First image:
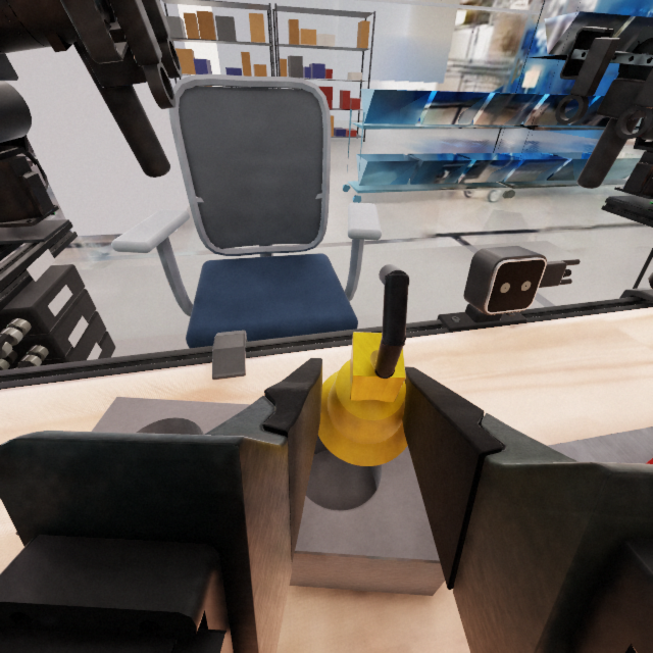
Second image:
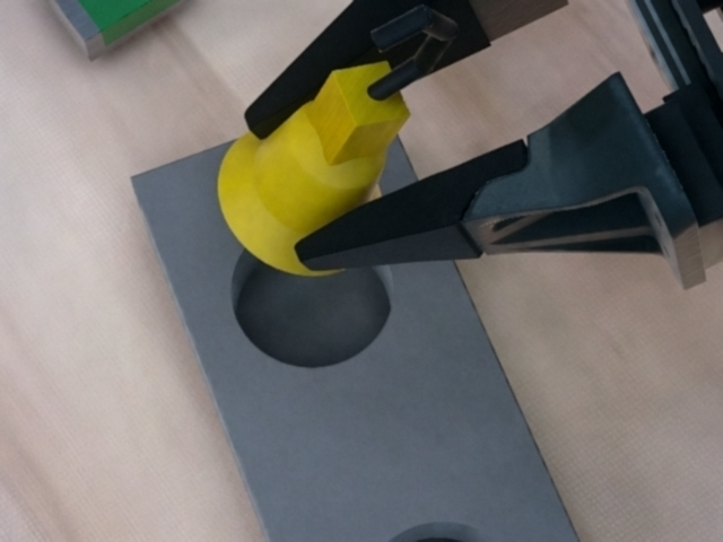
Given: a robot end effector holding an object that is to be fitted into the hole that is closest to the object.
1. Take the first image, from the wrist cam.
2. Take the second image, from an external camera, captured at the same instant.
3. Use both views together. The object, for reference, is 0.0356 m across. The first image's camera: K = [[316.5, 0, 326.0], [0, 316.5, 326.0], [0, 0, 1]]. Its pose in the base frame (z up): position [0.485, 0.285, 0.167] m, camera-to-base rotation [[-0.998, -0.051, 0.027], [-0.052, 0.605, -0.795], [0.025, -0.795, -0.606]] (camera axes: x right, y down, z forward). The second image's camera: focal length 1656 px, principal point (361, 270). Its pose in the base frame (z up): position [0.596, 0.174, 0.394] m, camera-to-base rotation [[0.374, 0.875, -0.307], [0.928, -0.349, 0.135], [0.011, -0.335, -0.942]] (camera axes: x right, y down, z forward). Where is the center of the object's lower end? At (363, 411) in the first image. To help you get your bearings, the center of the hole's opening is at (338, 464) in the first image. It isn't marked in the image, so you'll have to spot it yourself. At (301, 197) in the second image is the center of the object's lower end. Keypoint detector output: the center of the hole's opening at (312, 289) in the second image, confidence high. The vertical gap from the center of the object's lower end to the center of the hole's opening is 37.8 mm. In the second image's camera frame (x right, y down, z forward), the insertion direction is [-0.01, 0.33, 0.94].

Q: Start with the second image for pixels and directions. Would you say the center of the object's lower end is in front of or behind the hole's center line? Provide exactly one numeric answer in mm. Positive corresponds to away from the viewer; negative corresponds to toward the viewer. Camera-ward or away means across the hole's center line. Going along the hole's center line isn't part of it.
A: +7
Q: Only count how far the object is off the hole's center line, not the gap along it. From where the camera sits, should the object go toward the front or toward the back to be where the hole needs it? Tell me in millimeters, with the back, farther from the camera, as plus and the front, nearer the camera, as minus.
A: -7 mm
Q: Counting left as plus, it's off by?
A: 1 mm
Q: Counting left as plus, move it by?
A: -1 mm
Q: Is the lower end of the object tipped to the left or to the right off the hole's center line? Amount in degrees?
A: 19° left
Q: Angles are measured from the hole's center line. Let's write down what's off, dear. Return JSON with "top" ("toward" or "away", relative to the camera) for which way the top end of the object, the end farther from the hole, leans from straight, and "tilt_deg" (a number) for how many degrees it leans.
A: {"top": "away", "tilt_deg": 5}
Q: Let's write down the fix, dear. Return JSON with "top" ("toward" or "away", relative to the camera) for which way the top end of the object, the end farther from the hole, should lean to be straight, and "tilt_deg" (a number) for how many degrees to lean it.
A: {"top": "toward", "tilt_deg": 5}
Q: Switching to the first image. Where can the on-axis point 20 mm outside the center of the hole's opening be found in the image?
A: (340, 437)
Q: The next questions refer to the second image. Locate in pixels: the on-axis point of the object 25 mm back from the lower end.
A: (340, 139)
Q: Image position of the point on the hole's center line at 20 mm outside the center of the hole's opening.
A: (310, 259)
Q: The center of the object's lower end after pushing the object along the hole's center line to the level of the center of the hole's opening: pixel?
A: (305, 260)
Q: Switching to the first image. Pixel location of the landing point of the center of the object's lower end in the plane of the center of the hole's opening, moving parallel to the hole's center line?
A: (355, 468)
